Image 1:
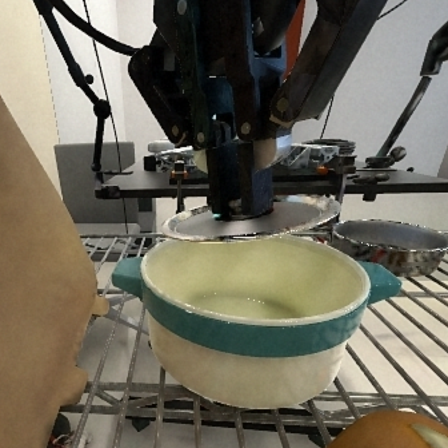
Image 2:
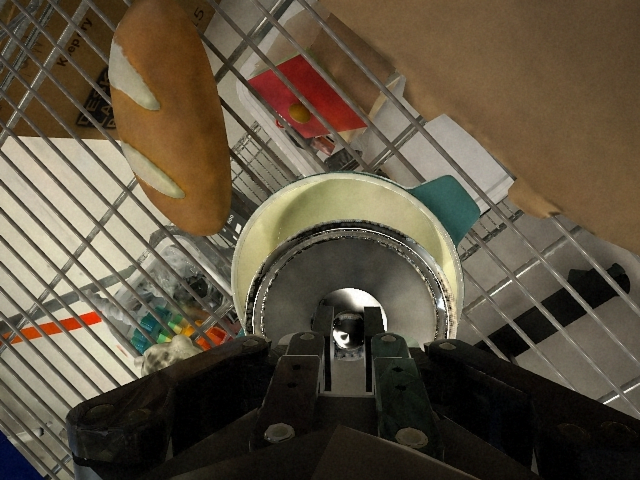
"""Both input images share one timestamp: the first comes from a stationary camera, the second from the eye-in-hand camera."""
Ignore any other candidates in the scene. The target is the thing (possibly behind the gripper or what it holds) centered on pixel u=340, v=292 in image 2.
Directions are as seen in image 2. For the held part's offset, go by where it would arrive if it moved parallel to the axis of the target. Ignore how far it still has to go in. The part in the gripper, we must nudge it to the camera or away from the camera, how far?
To the camera, 3.3 mm.
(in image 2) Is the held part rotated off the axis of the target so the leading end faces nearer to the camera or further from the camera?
further
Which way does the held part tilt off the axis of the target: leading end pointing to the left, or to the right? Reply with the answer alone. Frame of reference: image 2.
left
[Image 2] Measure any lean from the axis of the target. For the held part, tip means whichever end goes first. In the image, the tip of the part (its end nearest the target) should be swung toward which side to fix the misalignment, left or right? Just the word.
right
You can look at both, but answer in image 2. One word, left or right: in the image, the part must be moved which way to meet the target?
left
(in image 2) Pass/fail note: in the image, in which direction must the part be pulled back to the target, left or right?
Left
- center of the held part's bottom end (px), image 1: [242, 220]
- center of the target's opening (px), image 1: [244, 261]
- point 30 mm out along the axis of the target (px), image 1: [249, 211]
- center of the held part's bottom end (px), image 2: [348, 321]
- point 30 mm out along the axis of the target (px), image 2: [329, 315]
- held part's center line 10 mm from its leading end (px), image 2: [348, 330]
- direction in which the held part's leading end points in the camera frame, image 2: [0.06, -0.16, 0.98]
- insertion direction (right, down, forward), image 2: [0.21, -0.22, 0.95]
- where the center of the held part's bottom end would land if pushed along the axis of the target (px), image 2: [354, 304]
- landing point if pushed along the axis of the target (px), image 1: [239, 254]
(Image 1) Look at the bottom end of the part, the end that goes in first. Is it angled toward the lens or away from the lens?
toward
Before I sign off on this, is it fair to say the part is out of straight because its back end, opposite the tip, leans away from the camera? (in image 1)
Yes
